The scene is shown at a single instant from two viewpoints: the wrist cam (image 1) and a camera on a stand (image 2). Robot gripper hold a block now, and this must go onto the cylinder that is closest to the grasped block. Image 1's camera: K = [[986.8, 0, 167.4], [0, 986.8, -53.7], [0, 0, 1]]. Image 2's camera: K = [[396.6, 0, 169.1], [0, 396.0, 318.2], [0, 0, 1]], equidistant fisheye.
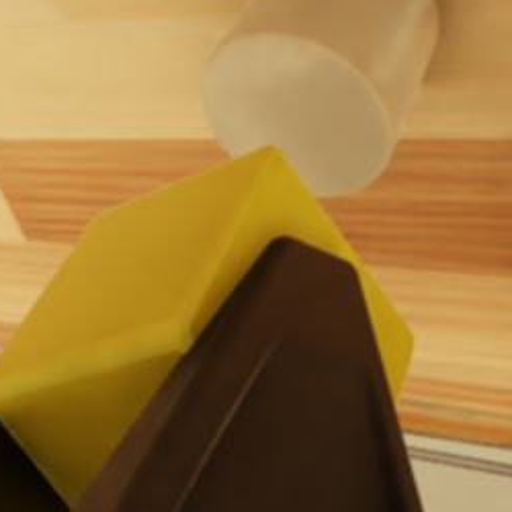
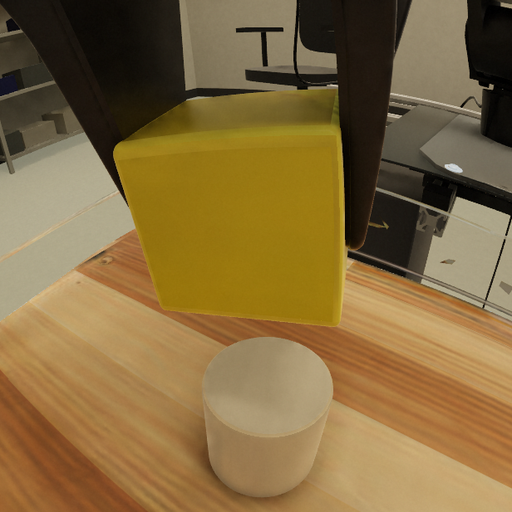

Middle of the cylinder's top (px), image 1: x=290, y=120
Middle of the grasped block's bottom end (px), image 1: x=249, y=270
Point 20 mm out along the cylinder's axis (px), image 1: x=238, y=219
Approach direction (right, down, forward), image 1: [0.43, -0.49, 0.76]
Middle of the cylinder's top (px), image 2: x=268, y=379
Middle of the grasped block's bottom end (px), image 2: x=265, y=268
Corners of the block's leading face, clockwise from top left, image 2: x=214, y=227, x=349, y=231, x=339, y=332, x=160, y=314
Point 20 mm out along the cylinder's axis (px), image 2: x=272, y=306
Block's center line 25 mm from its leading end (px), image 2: x=245, y=132
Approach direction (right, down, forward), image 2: [0.13, 0.76, 0.63]
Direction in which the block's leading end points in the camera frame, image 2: [0.23, 0.74, 0.63]
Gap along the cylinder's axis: 26 mm
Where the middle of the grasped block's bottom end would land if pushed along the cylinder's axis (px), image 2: x=262, y=366
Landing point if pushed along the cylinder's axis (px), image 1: x=316, y=134
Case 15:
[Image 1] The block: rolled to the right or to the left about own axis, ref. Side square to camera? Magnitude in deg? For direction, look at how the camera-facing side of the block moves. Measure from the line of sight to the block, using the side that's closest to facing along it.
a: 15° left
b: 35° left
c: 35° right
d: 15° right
c
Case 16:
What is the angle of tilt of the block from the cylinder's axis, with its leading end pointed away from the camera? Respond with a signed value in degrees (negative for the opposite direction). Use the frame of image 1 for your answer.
6
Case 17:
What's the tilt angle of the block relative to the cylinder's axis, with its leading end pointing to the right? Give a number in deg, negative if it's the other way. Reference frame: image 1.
-1
